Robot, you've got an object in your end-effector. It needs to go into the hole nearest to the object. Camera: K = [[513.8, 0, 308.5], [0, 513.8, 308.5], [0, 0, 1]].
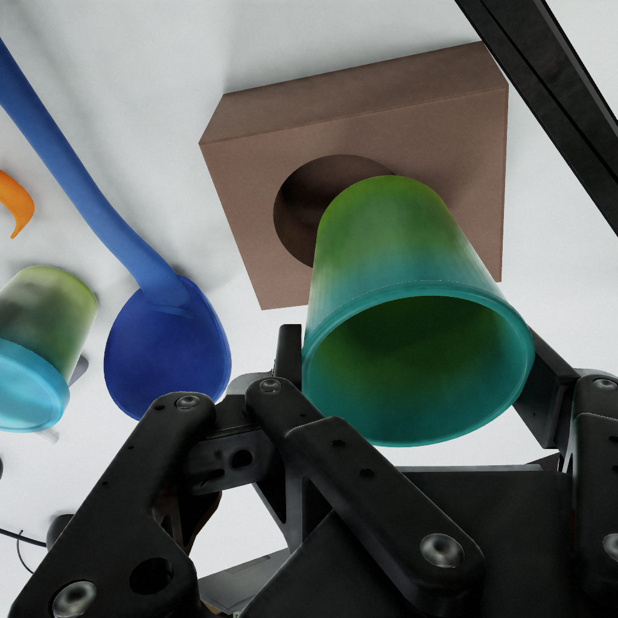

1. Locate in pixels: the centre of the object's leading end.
(382, 233)
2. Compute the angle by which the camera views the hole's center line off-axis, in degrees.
33
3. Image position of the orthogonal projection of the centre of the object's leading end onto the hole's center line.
(341, 236)
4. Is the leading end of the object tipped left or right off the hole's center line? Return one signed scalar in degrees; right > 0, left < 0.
-5
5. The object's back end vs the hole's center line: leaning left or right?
Right
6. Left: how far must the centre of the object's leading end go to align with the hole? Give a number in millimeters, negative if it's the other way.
16.3
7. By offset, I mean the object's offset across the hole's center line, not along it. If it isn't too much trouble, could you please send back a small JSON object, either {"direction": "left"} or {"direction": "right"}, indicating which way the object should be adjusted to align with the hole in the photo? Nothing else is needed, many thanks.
{"direction": "left"}
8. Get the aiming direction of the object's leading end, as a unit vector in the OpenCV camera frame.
[-0.01, -0.65, 0.76]
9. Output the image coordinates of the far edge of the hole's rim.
(344, 274)
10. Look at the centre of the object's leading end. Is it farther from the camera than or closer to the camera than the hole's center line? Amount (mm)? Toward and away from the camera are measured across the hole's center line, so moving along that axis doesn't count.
0.7 mm closer
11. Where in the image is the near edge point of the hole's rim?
(339, 154)
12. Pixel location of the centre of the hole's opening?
(342, 219)
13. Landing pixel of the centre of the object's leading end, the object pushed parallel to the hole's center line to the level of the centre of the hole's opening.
(381, 216)
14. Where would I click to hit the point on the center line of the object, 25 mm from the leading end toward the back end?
(391, 271)
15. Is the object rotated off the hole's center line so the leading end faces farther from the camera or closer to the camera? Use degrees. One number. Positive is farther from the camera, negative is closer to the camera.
2
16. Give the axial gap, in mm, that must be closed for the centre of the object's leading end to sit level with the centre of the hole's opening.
12.5 mm
